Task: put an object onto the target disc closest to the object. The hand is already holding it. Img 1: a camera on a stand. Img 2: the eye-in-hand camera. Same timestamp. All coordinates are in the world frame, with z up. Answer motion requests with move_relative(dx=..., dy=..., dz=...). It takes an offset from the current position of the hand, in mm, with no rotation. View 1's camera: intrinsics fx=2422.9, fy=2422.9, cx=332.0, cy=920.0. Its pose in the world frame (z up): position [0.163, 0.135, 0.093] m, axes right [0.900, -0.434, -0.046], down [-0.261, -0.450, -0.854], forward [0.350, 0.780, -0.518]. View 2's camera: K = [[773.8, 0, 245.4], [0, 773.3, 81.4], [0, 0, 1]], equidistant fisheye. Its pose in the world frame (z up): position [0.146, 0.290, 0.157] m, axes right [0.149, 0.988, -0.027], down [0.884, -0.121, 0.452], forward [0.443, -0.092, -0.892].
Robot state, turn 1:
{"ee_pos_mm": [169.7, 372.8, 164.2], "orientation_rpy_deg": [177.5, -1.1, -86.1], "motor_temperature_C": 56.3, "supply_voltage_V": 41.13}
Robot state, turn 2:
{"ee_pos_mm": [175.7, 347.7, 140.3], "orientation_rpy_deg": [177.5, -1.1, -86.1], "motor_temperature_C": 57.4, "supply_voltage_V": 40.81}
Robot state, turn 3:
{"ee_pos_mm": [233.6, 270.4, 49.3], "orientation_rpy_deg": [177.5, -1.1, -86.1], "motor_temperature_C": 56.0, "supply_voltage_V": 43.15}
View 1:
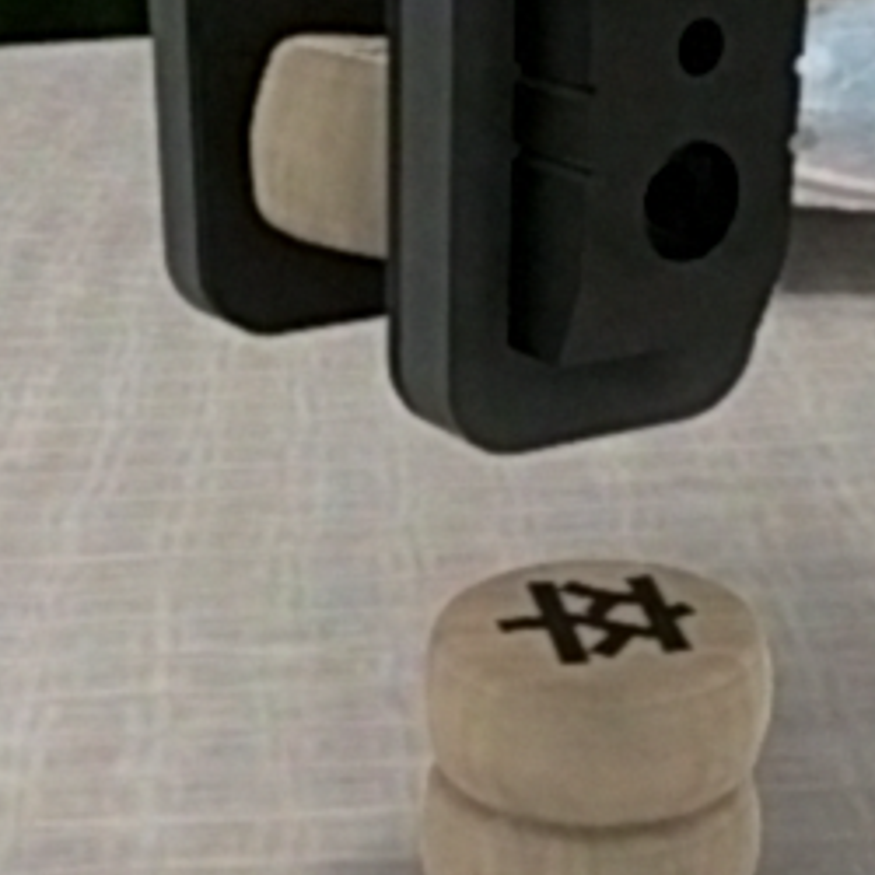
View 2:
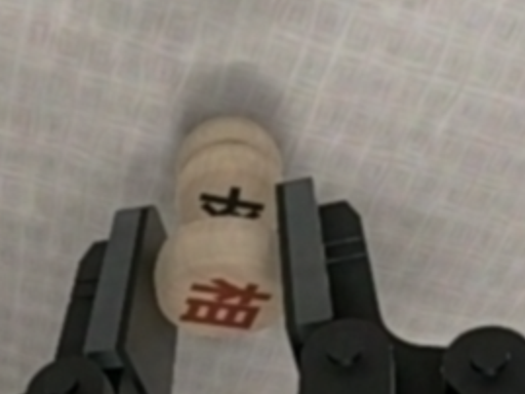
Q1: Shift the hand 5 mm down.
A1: move_relative(dx=0.0, dy=0.0, dz=-5.0)
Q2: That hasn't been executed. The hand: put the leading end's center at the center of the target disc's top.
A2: move_relative(dx=10.6, dy=-1.9, dz=-27.5)
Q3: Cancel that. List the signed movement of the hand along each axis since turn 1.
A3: [63.9, -102.4, -114.9]
